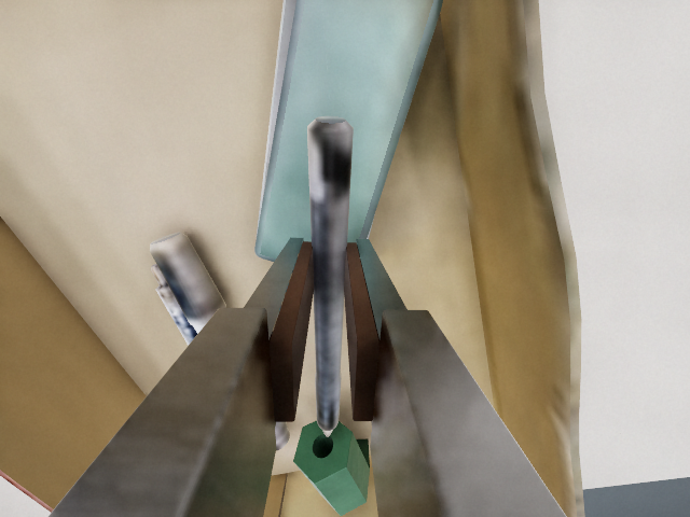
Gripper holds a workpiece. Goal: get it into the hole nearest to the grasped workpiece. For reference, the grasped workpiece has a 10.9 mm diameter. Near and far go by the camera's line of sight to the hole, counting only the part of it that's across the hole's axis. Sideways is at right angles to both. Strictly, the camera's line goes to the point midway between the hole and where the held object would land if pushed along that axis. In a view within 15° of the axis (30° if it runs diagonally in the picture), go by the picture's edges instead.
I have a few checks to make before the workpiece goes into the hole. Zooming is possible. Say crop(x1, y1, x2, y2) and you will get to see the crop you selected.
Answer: crop(270, 380, 380, 490)
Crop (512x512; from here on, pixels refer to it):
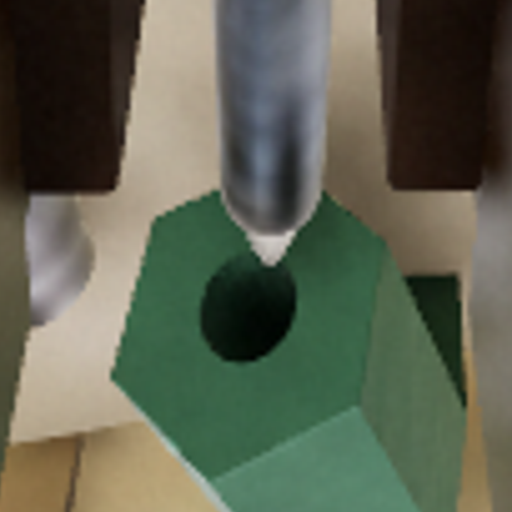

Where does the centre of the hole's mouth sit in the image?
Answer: (248,305)

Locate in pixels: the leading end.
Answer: (270,261)

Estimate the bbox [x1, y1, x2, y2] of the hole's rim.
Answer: [199, 251, 296, 363]

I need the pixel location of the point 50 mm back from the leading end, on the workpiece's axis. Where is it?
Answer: (272,40)

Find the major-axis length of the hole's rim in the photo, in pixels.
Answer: 115 px

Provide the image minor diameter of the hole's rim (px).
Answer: 93 px

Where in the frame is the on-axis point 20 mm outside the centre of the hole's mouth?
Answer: (196,224)

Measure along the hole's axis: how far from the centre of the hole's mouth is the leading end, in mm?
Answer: 1 mm

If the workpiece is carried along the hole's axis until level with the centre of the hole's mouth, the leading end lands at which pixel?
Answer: (272,264)

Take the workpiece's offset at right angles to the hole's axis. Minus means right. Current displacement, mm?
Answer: -5 mm

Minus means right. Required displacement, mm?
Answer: 5 mm

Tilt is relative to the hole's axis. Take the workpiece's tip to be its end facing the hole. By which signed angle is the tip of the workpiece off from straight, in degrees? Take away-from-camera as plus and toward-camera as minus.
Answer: +11°

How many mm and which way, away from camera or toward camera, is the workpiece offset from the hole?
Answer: 2 mm away from the camera.

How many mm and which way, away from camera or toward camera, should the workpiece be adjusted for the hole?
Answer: 2 mm toward the camera.
